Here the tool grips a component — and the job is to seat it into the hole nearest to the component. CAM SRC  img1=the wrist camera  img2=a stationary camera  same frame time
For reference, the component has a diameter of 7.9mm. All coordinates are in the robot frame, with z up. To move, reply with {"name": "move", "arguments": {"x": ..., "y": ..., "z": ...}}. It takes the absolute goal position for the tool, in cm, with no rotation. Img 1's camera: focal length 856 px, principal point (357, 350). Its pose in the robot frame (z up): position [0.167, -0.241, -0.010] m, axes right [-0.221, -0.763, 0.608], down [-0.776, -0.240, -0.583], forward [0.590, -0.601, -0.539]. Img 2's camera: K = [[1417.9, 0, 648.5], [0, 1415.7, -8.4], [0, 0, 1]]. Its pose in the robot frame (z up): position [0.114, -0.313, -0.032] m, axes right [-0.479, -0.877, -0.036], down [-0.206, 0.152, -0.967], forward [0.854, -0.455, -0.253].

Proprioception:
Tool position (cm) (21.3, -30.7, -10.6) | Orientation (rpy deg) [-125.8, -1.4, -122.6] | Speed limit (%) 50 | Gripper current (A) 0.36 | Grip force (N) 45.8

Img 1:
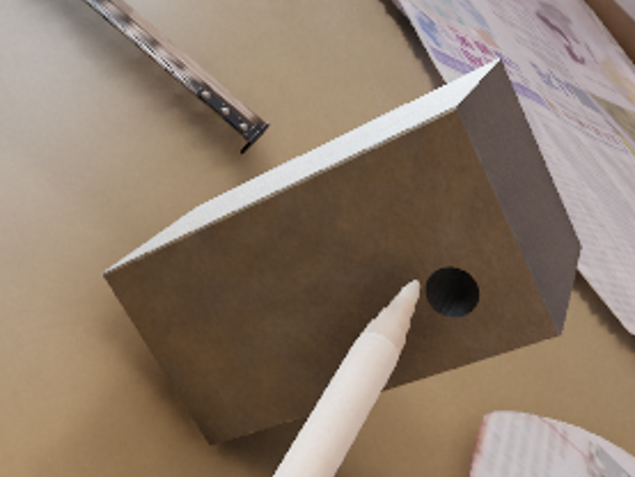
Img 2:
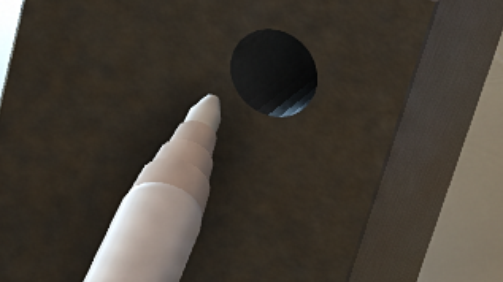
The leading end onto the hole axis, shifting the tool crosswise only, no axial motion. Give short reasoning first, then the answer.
Now at (21.3, -30.7, -10.6)
Move by (-0.4, -0.5, 0.2)
x: 21.3 - 0.4 = 20.9
y: -30.7 - 0.5 = -31.2
z: -10.6 + 0.2 = -10.4
=> {"name": "move", "arguments": {"x": 20.9, "y": -31.2, "z": -10.4}}
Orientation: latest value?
[-125.8, -1.4, -122.6]
